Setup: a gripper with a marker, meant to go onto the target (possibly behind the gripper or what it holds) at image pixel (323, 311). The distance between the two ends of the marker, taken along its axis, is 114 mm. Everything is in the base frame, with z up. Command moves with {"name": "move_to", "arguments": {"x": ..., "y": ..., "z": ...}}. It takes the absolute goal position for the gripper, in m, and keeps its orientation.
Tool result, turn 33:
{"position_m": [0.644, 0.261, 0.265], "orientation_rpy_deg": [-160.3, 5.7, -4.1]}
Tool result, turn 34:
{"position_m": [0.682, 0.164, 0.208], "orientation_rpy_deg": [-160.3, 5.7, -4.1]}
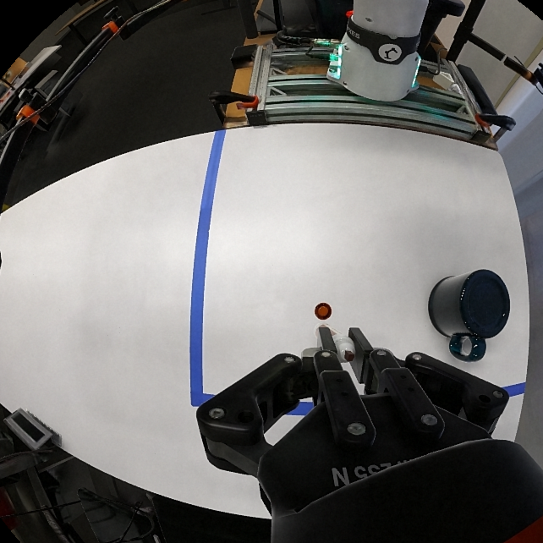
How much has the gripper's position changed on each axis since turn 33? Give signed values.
[0.038, -0.097, -0.057]

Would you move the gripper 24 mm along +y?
{"name": "move_to", "arguments": {"x": 0.682, "y": 0.188, "z": 0.208}}

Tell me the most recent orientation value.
[-160.3, 5.7, -4.1]
